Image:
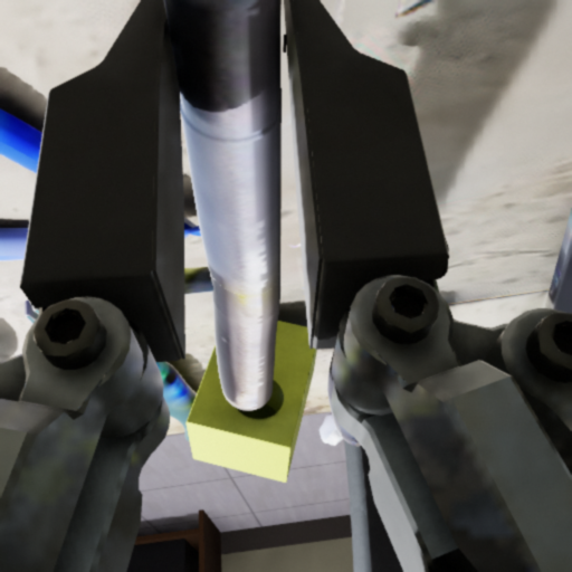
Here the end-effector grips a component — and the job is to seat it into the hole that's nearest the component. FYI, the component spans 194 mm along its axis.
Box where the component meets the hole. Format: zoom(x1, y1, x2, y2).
zoom(120, 230, 360, 470)
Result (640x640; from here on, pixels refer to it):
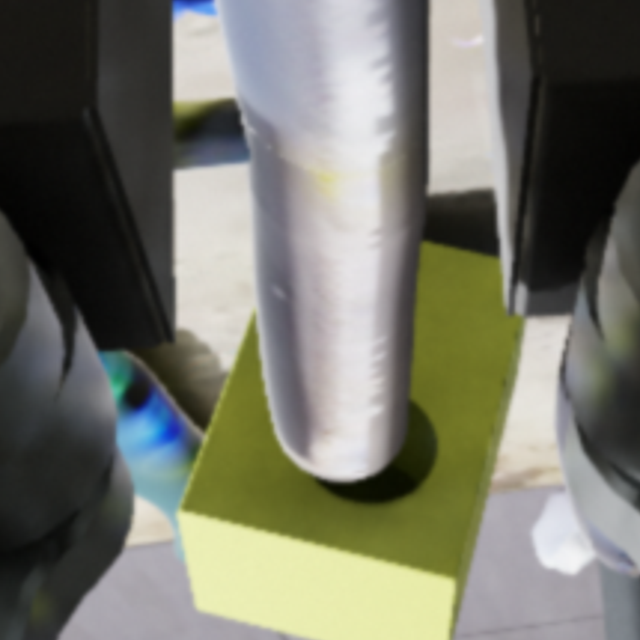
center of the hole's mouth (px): (368, 442)
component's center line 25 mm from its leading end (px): (338, 351)
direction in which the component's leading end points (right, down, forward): [-0.04, 0.48, 0.88]
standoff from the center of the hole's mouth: 17.5 mm
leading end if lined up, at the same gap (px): (369, 383)
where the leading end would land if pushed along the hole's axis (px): (342, 476)
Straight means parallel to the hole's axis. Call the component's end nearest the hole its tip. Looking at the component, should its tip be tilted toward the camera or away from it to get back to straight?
toward
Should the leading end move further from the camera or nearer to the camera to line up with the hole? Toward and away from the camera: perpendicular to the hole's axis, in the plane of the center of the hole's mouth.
further
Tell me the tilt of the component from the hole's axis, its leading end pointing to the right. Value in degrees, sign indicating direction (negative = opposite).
1
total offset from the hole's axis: 6.7 mm
